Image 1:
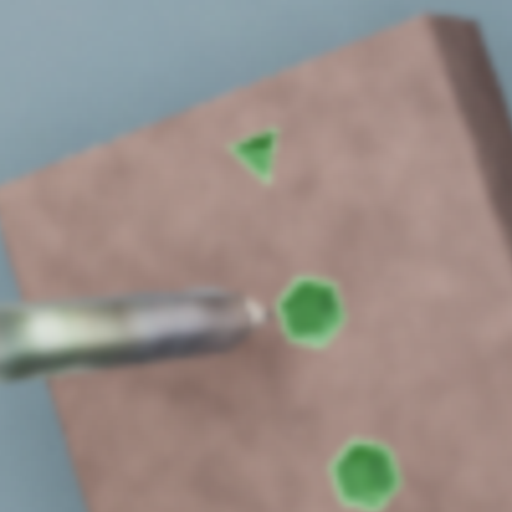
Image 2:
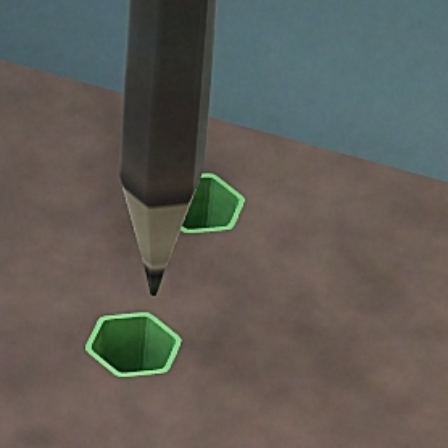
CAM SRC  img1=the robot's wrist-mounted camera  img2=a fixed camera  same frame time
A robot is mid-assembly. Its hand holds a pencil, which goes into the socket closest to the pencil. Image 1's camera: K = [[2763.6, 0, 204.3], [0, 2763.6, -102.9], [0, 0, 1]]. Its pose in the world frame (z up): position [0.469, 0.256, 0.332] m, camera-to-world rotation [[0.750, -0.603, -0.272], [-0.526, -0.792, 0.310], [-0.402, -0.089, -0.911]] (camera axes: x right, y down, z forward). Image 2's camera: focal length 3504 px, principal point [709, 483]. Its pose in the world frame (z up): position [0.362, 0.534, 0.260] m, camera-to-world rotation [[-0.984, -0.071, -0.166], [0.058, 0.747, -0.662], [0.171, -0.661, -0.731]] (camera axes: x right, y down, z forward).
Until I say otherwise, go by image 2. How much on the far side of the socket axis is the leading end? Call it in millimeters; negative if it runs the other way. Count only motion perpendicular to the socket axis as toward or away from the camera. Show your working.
Image 2: leading end at [153, 293], socket at [133, 344]
Image 1: leading end at [271, 314], socket at [310, 311]
Let g be the gap along the axis, d the offset away from image 2's camera, and s the offset to the right in image 2
s ≈ 1.4 mm
In image 2 it looks 4.6 mm out along the axis: 0.69 g + 0.72 d = 4.6
In image 1 it looks -0.3 mm across the axis (down is positive): 0.89 d + 0.45 s = -0.3
Solving: g = 7.8 mm, d = -1.0 mm
=> -1.0

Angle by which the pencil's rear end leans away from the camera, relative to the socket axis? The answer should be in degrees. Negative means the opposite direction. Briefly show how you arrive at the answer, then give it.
Leading end at [153, 293]
20 mm back along its center line: [164, 128]
If it were straight, that would be at [166, 127]
The difference has a component of 0.7 px nearer to the camera
At about 8.08 px/mm, that's 0.7 / 8.08 = 0.1 mm
Its rear end leans asin(0.1 / 20) = 0° that way
=> 0

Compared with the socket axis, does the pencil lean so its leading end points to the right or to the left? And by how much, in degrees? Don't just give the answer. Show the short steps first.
Leading end at [153, 293]
20 mm back along its center line: [164, 128]
If it were straight, that would be at [166, 127]
The difference has a component of 1.8 px to the left
At about 11.96 px/mm, that's 1.8 / 11.96 = 0.2 mm
Its rear end leans asin(0.2 / 20) = 1° that way, so its leading end points to the right
=> Right, 1°
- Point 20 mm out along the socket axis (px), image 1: [244, 320]
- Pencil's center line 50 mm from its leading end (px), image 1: [79, 334]
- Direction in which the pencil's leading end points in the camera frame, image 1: [0.40, 0.10, 0.91]
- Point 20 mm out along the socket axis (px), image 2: [145, 184]
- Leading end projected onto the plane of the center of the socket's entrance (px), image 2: [148, 354]
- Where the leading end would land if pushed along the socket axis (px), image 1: [296, 310]

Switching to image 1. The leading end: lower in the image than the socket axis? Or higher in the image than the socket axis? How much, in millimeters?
Higher, 0.3 mm

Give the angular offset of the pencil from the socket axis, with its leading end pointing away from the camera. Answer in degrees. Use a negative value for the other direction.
0
